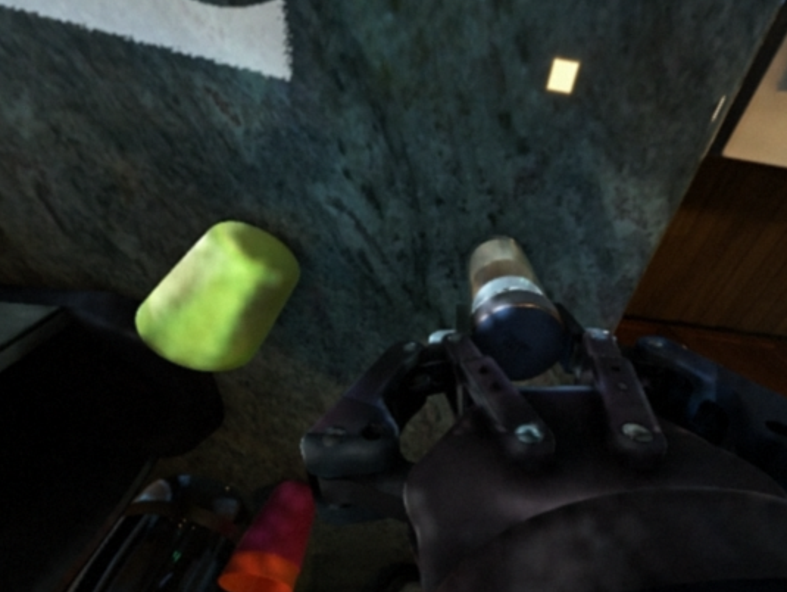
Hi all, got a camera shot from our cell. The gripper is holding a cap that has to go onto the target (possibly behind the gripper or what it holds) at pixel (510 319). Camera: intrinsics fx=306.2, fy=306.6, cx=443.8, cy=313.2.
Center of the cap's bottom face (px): x=512, y=329
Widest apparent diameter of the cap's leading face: 93 px
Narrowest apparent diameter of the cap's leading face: 75 px
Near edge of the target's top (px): x=501, y=287
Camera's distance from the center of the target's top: 17.0 cm
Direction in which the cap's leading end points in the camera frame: [0.03, -0.49, 0.87]
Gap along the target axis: 12 mm
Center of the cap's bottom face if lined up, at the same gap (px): x=514, y=332
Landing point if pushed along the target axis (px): x=508, y=316

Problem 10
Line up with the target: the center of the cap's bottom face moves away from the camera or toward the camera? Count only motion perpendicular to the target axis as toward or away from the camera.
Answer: Away

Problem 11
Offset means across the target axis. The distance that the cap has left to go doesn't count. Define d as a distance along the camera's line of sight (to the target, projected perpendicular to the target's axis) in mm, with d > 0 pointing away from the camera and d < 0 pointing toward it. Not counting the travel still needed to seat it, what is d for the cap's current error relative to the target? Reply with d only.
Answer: -2

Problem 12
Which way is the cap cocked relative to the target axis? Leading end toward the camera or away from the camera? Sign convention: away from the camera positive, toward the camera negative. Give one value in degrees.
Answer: 2
